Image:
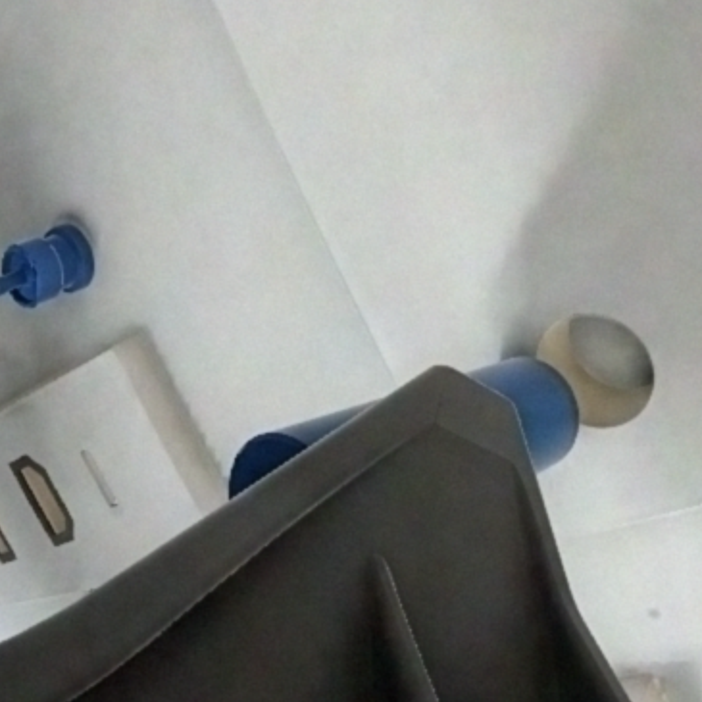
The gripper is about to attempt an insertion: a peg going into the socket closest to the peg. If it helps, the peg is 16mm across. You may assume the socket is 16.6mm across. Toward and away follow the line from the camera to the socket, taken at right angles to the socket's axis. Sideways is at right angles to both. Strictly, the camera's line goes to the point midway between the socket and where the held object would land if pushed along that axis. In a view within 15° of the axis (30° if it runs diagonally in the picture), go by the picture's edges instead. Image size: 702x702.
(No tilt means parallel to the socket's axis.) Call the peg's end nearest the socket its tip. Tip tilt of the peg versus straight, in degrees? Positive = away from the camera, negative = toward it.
+6°

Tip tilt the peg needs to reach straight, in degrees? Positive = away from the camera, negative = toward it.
-6°

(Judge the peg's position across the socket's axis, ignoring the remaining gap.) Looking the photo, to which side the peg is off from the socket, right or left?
Left

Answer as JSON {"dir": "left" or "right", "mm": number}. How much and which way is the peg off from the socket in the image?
{"dir": "left", "mm": 3.3}

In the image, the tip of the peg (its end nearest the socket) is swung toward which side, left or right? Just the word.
right

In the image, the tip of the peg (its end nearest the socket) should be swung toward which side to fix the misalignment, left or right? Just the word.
left

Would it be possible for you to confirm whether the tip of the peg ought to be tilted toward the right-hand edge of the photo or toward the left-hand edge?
It ought to be tilted toward the left-hand edge.

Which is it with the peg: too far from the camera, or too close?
Too far from the camera, 9.5 mm.

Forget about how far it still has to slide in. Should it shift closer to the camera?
Yes
